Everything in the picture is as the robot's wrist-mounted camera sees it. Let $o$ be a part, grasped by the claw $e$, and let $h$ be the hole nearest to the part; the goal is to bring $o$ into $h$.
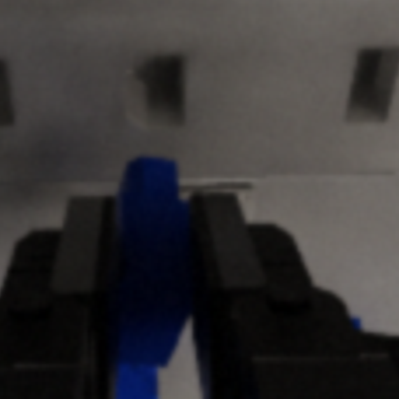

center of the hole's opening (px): (156, 94)
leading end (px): (141, 191)
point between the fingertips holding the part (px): (154, 276)
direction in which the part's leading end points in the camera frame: [-0.04, -0.68, 0.74]
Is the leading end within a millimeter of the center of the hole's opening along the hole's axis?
no
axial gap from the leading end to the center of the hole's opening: 14.9 mm
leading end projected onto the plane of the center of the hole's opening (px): (138, 123)
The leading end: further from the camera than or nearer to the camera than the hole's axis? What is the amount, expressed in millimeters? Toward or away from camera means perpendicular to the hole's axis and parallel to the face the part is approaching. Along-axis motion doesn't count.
further, 7.4 mm
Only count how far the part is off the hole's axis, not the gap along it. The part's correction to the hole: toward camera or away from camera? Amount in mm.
Toward camera, 7.4 mm.
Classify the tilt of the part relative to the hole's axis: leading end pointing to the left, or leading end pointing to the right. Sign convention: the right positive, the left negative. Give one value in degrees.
0
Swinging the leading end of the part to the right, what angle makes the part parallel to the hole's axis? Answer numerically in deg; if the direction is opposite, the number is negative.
0
